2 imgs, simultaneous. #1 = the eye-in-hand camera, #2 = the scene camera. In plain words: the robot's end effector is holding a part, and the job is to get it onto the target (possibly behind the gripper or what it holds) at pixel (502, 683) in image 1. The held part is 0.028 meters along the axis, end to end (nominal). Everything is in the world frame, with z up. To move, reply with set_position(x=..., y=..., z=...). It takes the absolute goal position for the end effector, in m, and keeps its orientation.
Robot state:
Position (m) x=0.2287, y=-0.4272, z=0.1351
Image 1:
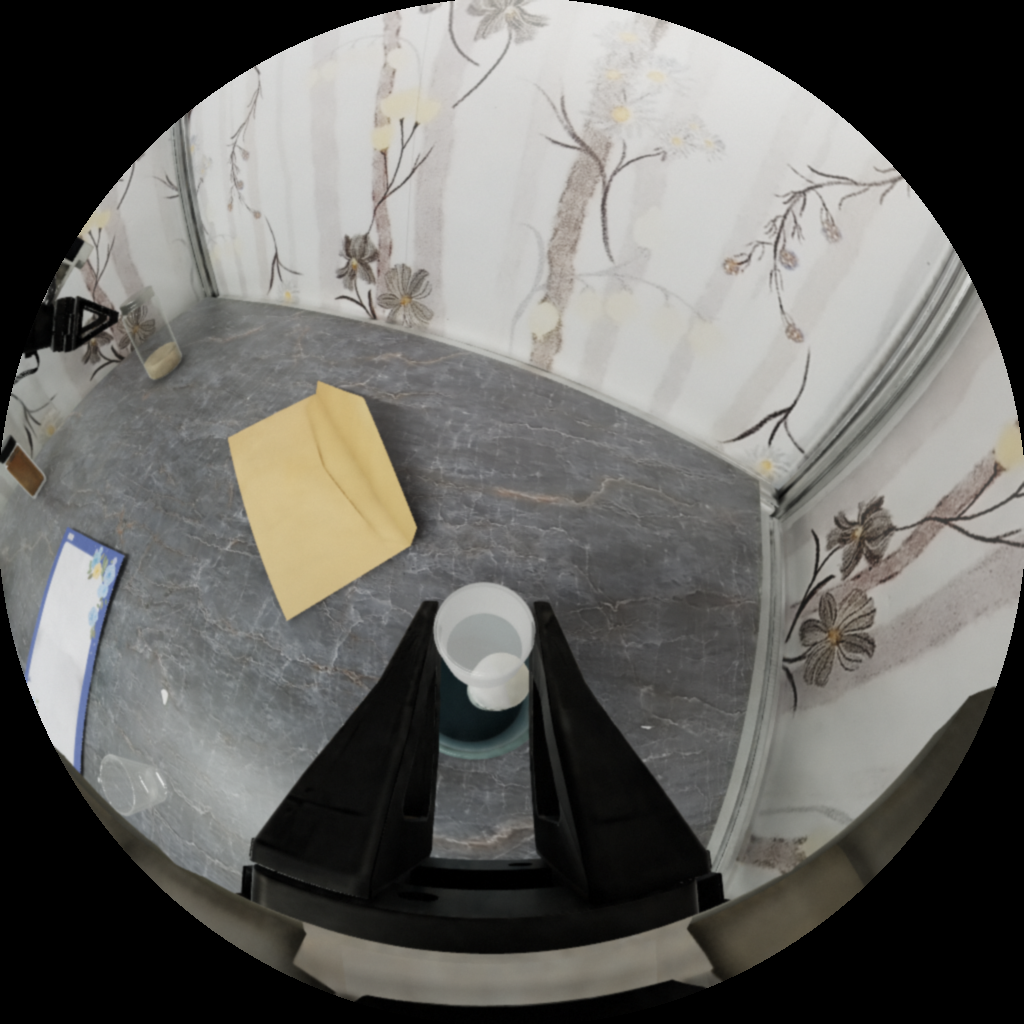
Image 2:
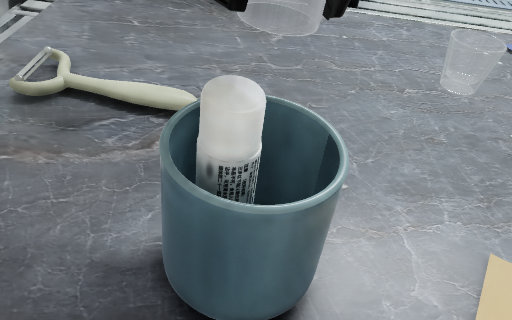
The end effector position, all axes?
x=0.2287, y=-0.4272, z=0.1351
